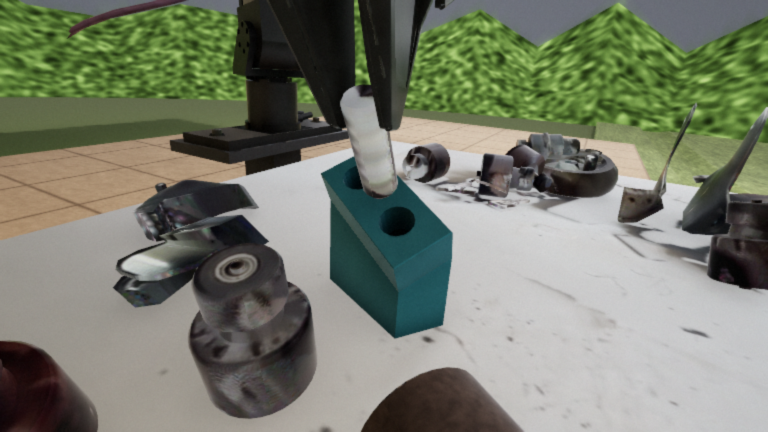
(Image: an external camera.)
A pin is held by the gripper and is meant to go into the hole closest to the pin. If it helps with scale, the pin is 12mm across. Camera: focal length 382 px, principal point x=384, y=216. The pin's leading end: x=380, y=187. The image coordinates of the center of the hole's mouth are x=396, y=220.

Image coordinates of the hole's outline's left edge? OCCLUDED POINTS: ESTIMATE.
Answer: x=378, y=224
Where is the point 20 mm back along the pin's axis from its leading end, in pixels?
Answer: x=371, y=144
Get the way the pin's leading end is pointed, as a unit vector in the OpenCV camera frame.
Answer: [0.14, 0.59, 0.80]
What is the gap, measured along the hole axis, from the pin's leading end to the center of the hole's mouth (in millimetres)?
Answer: 18.5 mm
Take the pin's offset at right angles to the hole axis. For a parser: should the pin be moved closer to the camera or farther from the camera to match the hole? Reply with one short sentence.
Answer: It should be moved closer to the camera.
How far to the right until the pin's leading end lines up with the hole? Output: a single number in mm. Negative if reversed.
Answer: 3.5
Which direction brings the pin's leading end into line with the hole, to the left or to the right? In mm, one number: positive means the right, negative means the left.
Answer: 3.5
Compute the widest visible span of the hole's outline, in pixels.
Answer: 37 px
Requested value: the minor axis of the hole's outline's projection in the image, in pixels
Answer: 29 px
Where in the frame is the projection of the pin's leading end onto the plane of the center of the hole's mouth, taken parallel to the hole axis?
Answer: x=387, y=219
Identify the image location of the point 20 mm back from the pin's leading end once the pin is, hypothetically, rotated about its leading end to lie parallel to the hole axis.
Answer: x=372, y=143
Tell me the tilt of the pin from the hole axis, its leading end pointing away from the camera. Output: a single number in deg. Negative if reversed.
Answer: 1
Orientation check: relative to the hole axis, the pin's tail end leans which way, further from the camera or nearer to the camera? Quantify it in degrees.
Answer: Nearer, 1°
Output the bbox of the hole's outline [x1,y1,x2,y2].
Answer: [378, 206, 415, 236]
